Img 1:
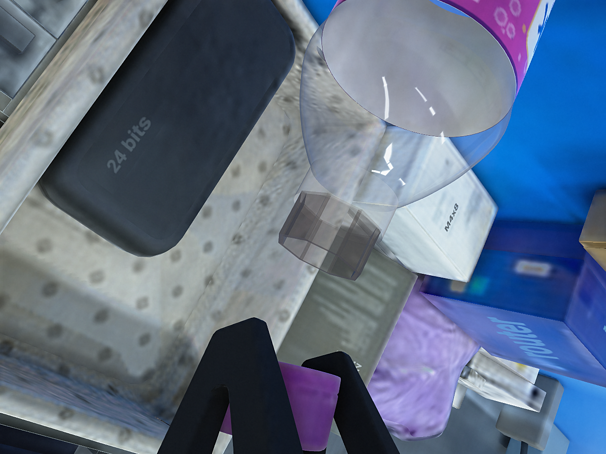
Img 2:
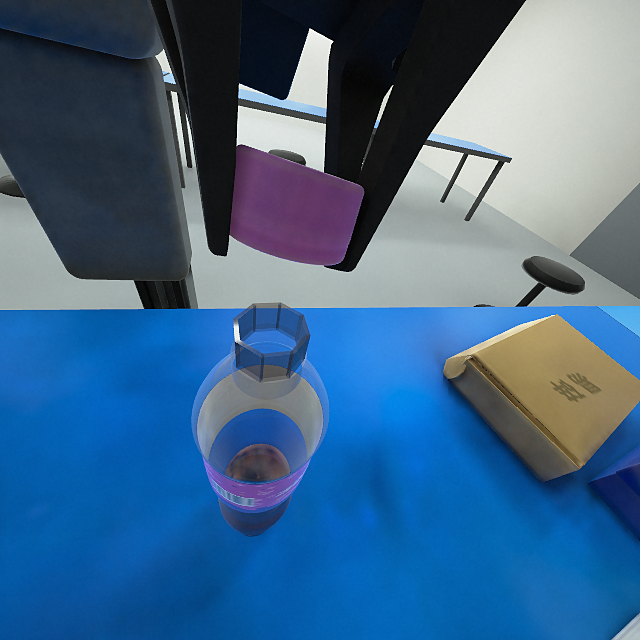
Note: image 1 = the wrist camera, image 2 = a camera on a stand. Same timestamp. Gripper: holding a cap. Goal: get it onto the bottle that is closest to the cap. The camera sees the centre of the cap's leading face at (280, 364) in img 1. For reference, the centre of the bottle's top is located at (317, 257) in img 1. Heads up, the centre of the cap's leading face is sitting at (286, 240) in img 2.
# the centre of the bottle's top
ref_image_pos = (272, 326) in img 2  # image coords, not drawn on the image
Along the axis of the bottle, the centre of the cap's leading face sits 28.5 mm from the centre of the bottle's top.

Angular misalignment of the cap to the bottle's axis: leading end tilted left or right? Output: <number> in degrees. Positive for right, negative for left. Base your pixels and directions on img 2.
-7
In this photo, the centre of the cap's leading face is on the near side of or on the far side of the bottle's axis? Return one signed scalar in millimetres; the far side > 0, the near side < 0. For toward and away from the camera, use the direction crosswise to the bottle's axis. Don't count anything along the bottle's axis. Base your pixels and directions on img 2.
3.3
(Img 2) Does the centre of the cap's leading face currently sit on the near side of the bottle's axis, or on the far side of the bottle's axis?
Far side
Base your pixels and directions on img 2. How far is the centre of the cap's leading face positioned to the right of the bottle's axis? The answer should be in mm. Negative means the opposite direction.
1.5
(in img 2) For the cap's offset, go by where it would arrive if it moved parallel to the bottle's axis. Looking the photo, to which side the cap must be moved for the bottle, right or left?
Left
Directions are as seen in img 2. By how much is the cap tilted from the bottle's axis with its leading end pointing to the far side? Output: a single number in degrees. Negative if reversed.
-13
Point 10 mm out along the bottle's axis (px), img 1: (300, 291)
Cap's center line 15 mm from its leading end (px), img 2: (301, 175)
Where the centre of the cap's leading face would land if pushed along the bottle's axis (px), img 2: (277, 320)
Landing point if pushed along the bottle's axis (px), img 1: (330, 263)
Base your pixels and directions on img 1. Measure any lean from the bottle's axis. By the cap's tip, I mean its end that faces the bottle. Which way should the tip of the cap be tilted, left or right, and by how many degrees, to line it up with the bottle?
Right, 15 degrees
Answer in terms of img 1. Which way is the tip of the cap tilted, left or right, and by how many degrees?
Left, 15 degrees
